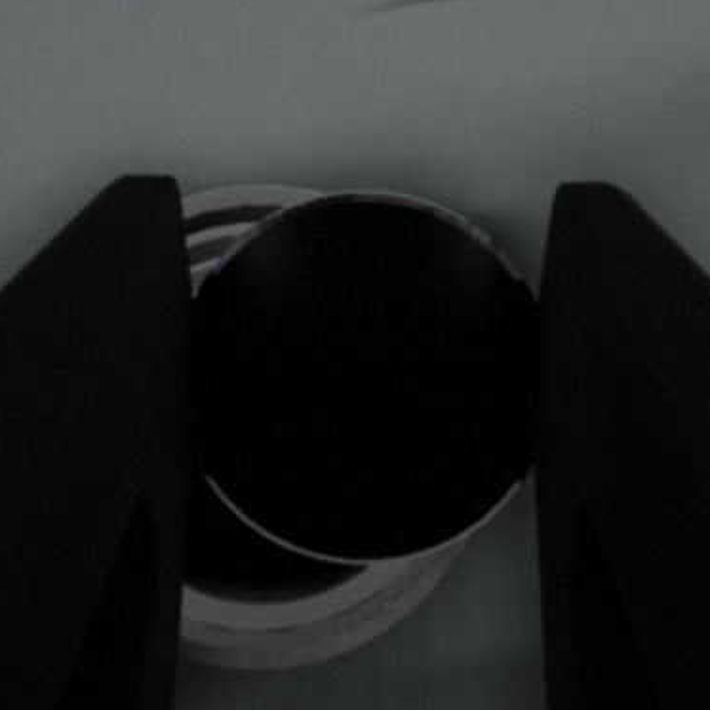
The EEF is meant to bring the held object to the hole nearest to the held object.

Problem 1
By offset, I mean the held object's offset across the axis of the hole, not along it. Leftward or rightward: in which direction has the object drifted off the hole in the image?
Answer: Rightward

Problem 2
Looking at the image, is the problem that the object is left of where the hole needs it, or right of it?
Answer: It's right of it.

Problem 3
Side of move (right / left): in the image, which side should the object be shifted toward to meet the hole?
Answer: Left

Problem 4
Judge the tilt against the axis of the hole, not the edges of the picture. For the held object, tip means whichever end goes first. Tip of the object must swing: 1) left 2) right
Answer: 1

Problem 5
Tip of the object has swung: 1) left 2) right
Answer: 2

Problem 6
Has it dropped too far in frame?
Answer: No
